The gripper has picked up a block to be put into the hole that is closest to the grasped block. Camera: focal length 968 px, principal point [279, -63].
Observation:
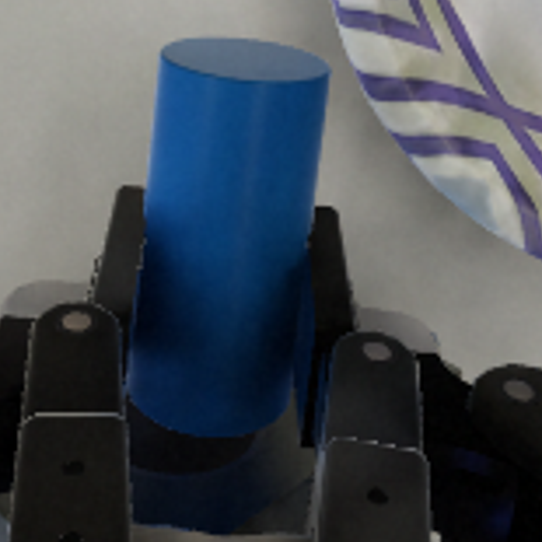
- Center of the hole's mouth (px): [173, 417]
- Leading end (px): [209, 385]
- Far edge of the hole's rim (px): [180, 369]
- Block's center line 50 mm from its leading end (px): [239, 114]
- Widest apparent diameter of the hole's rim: 169 px
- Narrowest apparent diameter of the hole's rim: 104 px
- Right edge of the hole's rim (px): [257, 426]
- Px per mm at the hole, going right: 5.6
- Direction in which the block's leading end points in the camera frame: [-0.11, 0.99, 0.12]
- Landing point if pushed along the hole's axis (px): [204, 422]
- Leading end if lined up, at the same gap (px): [178, 381]

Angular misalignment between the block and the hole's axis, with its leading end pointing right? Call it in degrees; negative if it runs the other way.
1

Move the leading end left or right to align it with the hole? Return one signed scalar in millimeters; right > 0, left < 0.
-5.6

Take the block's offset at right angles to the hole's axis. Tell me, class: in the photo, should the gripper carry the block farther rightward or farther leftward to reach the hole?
It should carry it farther leftward.
